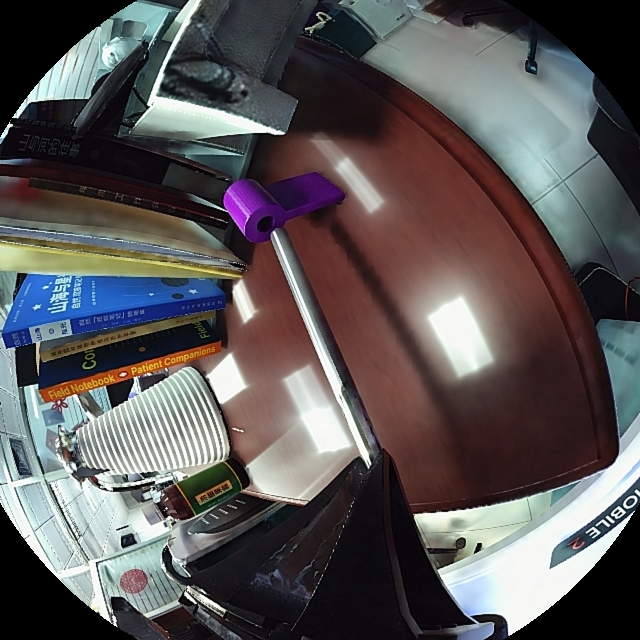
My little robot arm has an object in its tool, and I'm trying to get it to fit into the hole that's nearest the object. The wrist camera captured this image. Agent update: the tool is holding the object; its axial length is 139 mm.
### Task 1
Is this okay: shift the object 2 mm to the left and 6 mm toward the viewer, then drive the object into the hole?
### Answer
Not yet. Swing the object's tail end 13.2° to the right, pivoting on its leading end. Then make that move, and slide it straight in.
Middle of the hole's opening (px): (265, 224)
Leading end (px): (277, 231)
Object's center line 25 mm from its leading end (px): (292, 265)
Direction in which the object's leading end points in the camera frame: [-0.38, -0.88, 0.30]
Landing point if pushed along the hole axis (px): (274, 227)
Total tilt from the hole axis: 13.2°
